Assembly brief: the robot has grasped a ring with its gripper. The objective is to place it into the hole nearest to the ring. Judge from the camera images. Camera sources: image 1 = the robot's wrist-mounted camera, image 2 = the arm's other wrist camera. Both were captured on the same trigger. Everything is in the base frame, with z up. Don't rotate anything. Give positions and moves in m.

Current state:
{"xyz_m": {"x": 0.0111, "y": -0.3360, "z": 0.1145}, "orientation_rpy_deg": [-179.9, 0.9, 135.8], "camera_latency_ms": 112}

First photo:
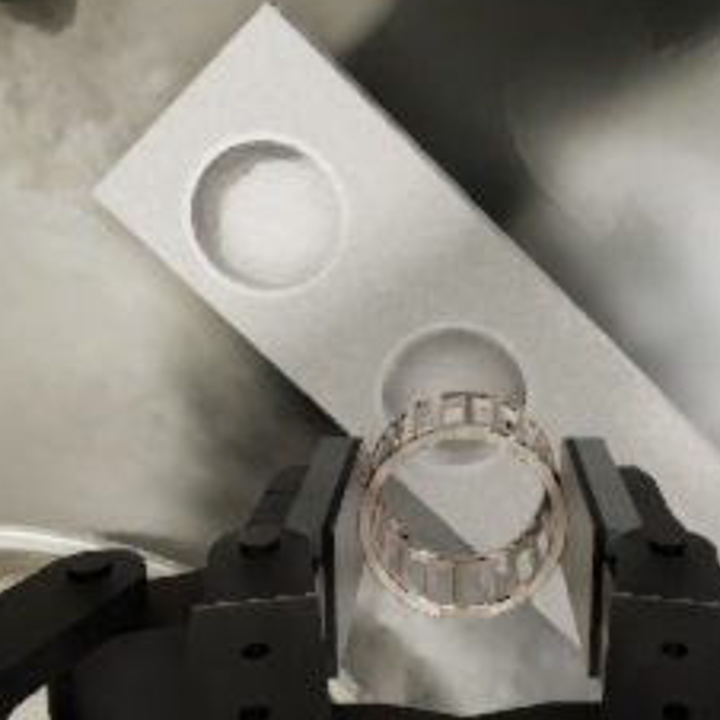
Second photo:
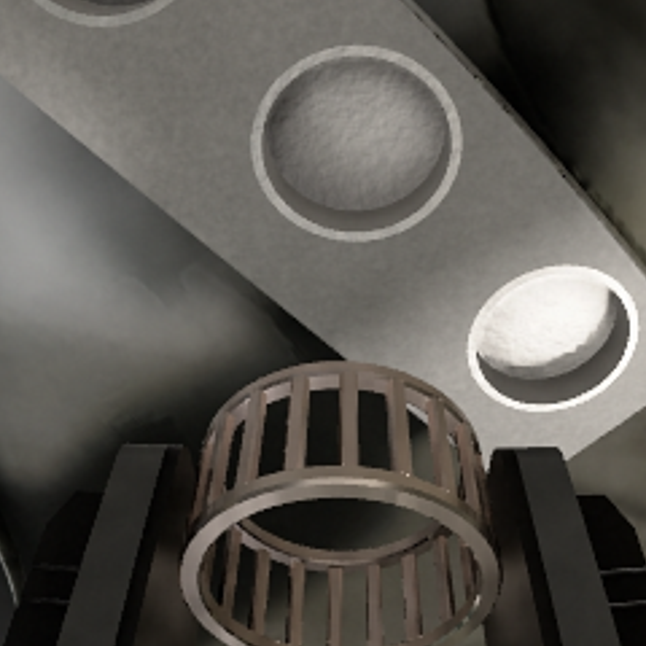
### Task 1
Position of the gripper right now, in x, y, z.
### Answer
{"x": 0.0111, "y": -0.3360, "z": 0.1145}

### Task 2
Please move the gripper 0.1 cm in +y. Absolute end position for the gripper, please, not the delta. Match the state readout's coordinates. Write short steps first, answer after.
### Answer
Now at {"x": 0.0111, "y": -0.3360, "z": 0.1145}
Move by {"x": 0.0000, "y": 0.0010, "z": 0.0000}
x: 0.0111 + 0.0000 = 0.0111
y: -0.3360 + 0.0010 = -0.3350
z: 0.1145 + 0.0000 = 0.1145
=> {"x": 0.0111, "y": -0.3350, "z": 0.1145}
